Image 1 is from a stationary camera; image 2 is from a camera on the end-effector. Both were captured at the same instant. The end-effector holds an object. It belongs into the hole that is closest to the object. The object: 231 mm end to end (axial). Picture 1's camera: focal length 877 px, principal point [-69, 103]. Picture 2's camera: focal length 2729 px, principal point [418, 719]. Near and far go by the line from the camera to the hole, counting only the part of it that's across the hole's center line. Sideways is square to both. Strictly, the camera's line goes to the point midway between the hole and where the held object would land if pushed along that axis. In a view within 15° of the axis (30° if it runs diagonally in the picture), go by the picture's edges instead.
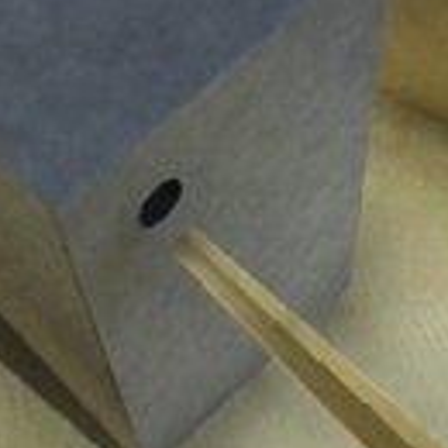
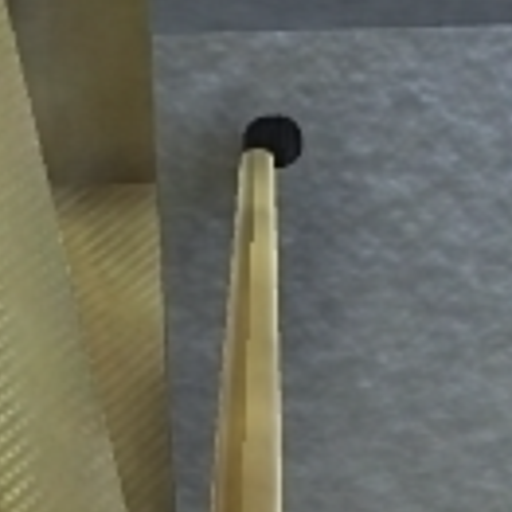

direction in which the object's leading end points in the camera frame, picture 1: [-0.51, -0.56, 0.65]
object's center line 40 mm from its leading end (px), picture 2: [249, 430]
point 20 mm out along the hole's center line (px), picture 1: [355, 358]
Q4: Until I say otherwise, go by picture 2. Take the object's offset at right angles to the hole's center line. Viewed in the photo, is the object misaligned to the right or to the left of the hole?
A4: Left
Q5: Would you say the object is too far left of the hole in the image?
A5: Yes
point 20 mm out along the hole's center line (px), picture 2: [285, 260]
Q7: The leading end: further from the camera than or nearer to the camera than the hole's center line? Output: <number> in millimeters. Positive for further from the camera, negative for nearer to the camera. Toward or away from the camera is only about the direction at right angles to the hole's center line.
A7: -0.5
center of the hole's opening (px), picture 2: [272, 142]
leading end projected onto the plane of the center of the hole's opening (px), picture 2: [255, 139]
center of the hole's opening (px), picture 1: [160, 203]
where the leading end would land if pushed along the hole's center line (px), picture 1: [147, 211]
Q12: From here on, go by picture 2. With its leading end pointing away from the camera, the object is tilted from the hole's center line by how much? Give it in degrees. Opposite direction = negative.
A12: 0
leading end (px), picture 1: [184, 241]
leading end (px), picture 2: [257, 163]
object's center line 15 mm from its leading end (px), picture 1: [324, 373]
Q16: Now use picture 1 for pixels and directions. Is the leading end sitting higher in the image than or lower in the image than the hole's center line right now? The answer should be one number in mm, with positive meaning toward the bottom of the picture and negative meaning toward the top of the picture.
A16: +1.3
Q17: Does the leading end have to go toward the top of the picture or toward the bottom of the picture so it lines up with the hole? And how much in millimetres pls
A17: up, 1.3 mm
